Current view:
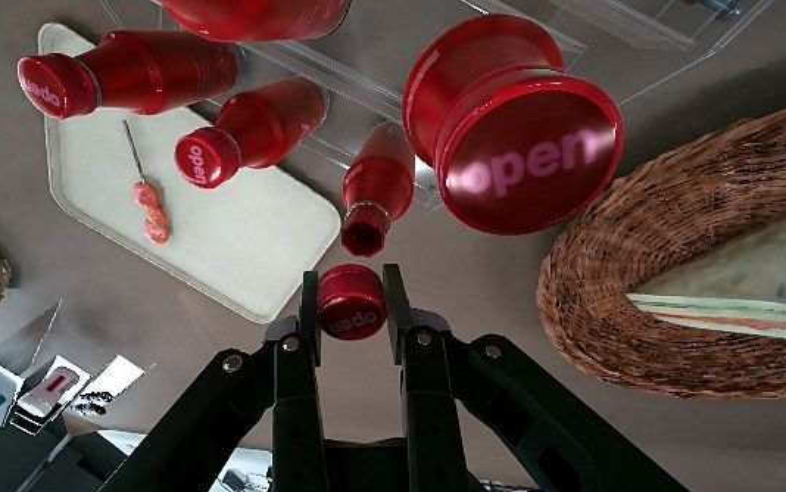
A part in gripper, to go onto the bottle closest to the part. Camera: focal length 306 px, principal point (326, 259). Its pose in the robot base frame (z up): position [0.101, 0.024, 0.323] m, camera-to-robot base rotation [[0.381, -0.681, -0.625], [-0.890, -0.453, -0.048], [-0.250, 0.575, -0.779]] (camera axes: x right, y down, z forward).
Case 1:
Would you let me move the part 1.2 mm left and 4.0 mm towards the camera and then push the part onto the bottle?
Not yet. Swing the part's back end 13° left and 3° away from the camera, pivoting on its leading end. Then make that move, and slide it straight on.

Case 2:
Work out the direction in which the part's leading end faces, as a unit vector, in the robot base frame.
[-0.11, 0.20, -0.97]

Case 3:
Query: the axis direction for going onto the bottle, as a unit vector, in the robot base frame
[0.00, 0.00, -1.00]

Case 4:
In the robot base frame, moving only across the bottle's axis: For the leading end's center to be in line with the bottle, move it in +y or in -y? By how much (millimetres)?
2.0 mm +y

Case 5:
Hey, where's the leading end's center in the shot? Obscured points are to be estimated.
(349, 290)

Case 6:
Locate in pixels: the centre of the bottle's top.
(362, 239)

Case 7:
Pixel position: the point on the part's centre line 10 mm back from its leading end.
(350, 306)

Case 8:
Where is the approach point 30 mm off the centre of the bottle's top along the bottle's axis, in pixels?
(351, 274)

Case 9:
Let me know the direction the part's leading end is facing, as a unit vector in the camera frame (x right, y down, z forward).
[0.02, -0.58, 0.82]

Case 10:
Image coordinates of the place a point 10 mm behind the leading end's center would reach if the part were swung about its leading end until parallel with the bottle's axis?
(345, 306)

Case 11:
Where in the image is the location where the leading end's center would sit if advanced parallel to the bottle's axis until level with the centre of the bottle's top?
(362, 246)
